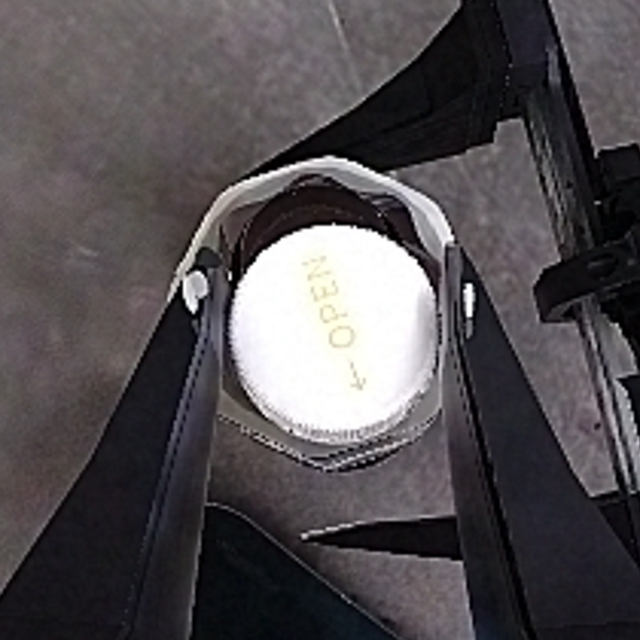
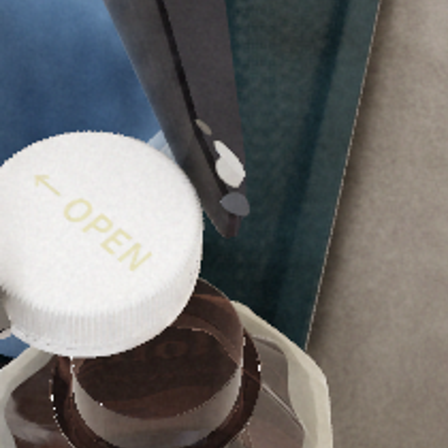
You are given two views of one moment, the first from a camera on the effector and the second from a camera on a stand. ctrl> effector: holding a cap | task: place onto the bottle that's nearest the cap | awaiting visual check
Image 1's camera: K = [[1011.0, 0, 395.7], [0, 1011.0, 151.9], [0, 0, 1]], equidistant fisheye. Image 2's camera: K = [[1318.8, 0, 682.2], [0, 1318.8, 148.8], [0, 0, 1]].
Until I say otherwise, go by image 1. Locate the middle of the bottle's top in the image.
[316, 256]

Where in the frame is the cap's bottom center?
[335, 346]

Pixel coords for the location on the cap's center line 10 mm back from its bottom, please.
[334, 332]

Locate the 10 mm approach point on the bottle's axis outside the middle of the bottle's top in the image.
[313, 241]

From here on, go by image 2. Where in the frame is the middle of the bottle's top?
[158, 341]

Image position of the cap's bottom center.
[92, 264]

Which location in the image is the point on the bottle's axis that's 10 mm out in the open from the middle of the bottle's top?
[158, 310]

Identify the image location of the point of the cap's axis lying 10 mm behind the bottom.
[91, 234]

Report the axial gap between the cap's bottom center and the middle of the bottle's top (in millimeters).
2.9

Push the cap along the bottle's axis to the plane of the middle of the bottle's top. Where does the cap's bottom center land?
[93, 274]

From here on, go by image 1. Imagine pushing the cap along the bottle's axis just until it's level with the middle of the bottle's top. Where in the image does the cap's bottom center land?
[336, 349]

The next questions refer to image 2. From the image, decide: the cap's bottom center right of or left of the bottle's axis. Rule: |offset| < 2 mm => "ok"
Left

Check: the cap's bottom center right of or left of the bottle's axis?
Left

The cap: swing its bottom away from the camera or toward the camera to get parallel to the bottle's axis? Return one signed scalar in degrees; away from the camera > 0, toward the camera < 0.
-4

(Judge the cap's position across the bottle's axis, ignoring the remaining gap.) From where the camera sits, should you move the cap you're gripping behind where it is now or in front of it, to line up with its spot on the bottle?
In front

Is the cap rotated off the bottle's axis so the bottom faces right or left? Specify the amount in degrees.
1° left
